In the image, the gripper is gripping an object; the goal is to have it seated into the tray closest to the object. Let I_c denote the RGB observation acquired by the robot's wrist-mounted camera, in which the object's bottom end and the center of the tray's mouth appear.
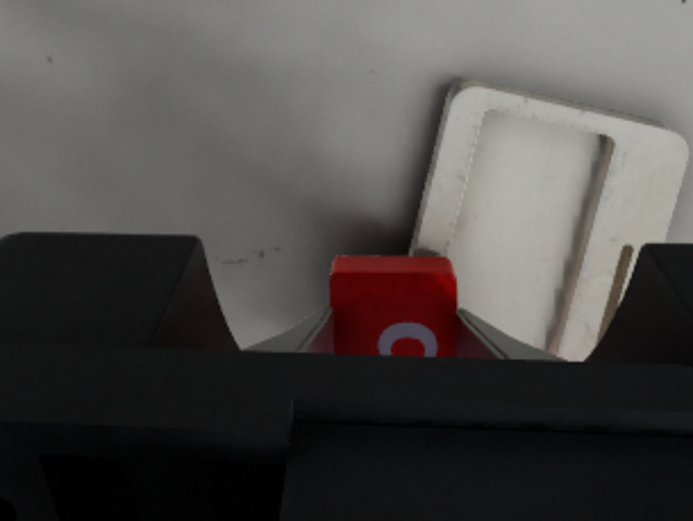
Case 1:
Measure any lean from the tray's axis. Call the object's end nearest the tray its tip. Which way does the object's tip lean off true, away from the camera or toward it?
Away

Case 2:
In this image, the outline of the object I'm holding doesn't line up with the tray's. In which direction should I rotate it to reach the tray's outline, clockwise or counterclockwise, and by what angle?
Clockwise, 14°.

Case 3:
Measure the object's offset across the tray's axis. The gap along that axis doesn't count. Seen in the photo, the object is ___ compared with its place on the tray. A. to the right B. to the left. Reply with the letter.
B

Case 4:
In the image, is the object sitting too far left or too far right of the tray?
Left
